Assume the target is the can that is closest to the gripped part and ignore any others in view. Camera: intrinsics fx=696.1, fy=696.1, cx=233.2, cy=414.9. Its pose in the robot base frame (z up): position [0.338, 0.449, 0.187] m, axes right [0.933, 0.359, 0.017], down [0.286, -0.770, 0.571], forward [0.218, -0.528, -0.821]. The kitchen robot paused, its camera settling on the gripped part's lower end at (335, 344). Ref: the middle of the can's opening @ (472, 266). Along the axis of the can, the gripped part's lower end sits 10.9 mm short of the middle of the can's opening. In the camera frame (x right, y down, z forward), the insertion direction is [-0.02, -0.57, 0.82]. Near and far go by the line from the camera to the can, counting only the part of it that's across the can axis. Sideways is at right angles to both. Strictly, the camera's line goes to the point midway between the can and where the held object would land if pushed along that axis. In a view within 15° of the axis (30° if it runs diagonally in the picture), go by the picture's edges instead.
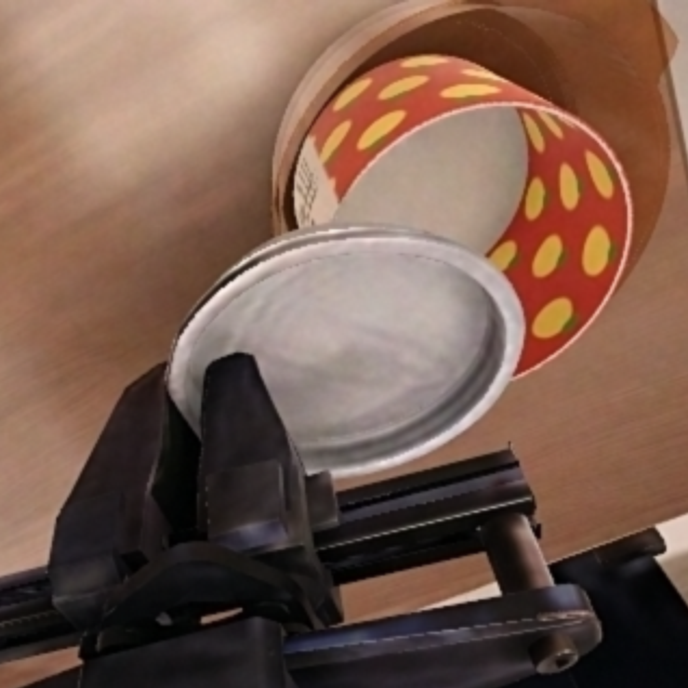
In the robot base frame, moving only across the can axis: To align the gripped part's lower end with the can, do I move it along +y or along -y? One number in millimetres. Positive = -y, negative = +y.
-20.7
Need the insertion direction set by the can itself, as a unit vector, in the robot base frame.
[0.00, 0.00, -1.00]
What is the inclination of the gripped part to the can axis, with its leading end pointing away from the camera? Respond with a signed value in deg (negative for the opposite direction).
-16
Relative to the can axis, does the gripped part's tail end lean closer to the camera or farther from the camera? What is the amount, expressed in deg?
farther, 16 degrees
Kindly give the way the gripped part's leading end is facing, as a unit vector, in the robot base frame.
[-0.16, 0.25, -0.96]
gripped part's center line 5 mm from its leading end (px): (339, 363)
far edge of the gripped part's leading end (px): (388, 420)
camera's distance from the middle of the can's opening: 15.0 cm
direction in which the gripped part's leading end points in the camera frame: [-0.08, -0.78, 0.62]
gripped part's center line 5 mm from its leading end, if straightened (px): (339, 357)
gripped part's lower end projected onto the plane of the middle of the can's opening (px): (328, 319)
